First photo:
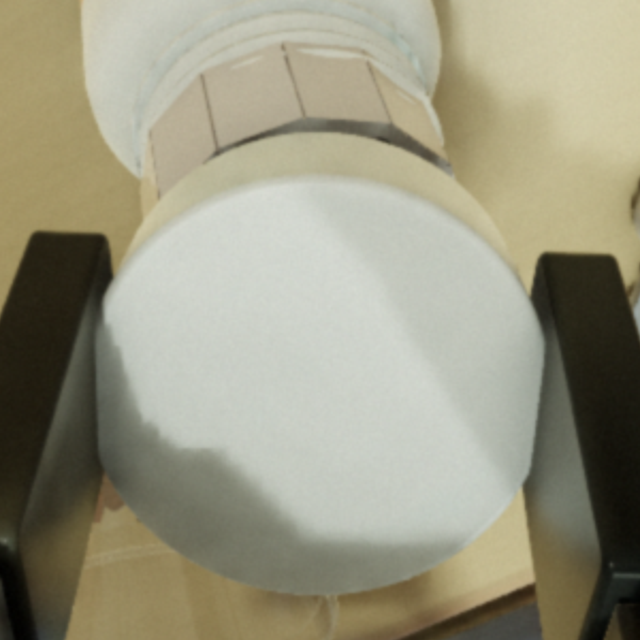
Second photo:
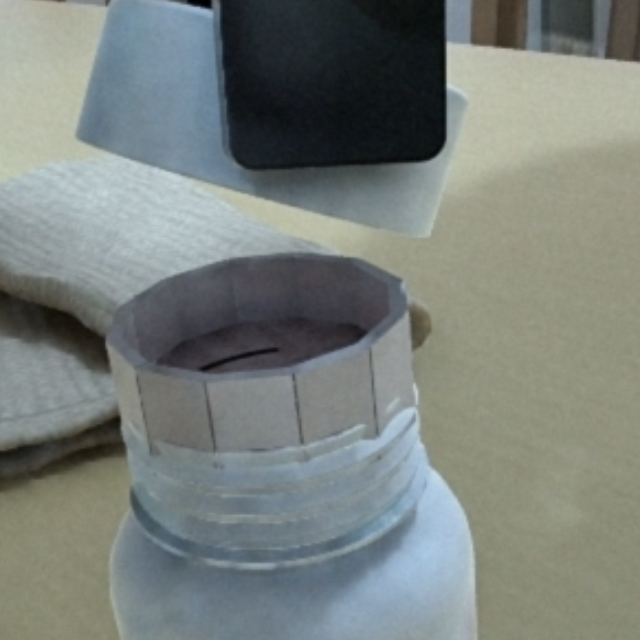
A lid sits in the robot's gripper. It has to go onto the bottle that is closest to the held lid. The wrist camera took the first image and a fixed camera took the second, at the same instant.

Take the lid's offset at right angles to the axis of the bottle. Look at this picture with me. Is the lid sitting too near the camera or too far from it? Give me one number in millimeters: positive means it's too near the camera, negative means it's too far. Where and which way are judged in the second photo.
-2.3 mm
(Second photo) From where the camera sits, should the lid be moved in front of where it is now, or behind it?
in front
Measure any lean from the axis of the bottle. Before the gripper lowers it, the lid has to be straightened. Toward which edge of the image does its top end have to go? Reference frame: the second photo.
Left
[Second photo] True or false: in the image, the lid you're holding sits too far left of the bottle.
False
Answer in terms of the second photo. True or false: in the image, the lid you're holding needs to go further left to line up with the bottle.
True
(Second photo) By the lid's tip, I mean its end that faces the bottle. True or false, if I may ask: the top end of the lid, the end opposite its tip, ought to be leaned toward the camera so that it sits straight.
True
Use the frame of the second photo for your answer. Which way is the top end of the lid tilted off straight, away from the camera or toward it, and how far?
Away from the camera, 15.2 degrees
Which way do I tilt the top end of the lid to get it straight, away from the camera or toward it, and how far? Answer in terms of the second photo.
Toward the camera, 15.2 degrees
